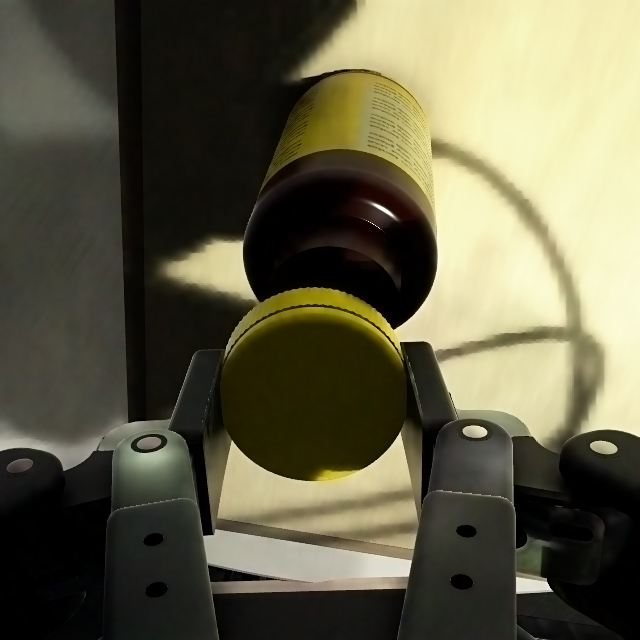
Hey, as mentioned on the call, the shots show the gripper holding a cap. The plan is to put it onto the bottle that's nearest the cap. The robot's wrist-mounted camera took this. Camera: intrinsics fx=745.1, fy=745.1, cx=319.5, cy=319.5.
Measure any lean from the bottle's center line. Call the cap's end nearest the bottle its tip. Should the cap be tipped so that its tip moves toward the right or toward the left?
Its tip should move toward the right.
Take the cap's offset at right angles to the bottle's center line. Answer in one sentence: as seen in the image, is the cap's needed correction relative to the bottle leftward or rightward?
Its needed correction is rightward.
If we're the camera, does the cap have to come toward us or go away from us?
toward us
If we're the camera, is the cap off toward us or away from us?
away from us
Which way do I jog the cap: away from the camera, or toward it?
toward
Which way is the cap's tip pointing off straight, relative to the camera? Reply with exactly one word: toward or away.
away
